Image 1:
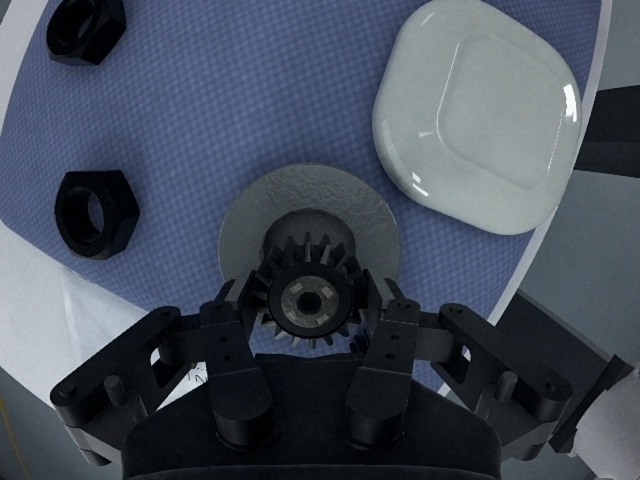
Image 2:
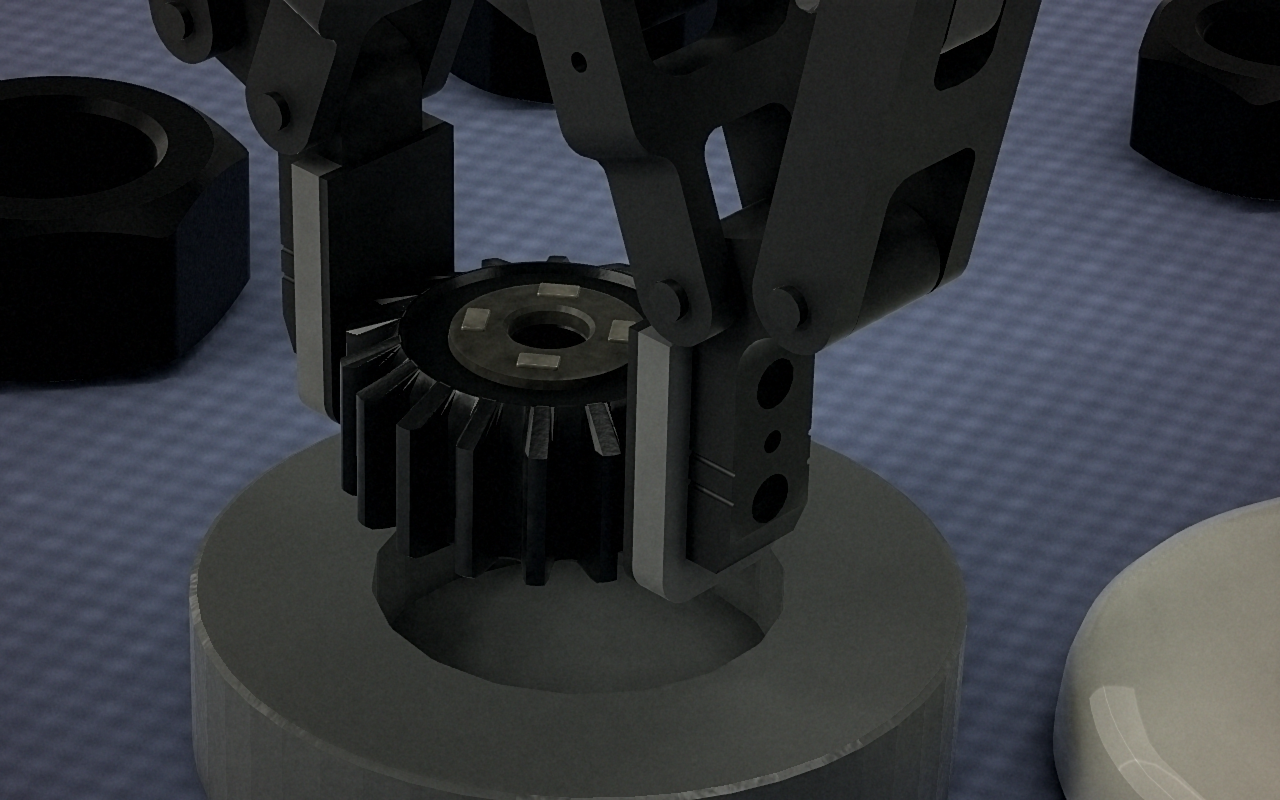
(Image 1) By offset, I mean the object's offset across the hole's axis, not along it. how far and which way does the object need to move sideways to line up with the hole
0.7 mm left
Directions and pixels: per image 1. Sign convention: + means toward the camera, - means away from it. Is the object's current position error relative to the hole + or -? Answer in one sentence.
The error is -.
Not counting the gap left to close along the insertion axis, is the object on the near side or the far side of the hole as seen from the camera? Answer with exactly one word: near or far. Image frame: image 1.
far
